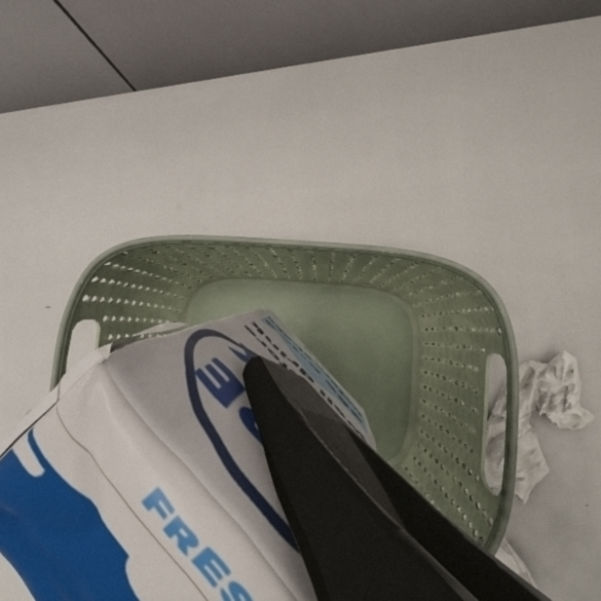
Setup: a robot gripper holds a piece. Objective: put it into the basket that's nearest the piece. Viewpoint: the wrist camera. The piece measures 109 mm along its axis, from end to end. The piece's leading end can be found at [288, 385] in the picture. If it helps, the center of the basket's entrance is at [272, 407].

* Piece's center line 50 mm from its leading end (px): [261, 432]
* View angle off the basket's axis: 18 deg
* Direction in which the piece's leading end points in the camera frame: [0.10, -0.01, 0.99]
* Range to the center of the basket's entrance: 16.6 cm
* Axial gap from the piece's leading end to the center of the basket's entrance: 2.5 mm
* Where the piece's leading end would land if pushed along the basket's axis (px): [289, 383]

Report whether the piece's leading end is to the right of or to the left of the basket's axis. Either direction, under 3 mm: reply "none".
Right

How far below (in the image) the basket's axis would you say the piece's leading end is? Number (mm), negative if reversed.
-10.6

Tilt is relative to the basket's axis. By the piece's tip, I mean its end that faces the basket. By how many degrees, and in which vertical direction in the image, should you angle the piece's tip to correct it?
4° down

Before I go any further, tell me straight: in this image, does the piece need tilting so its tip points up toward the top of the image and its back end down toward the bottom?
No

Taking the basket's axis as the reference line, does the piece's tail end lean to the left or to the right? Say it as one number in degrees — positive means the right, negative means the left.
-1

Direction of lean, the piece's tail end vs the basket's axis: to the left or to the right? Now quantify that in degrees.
Left, 1 deg
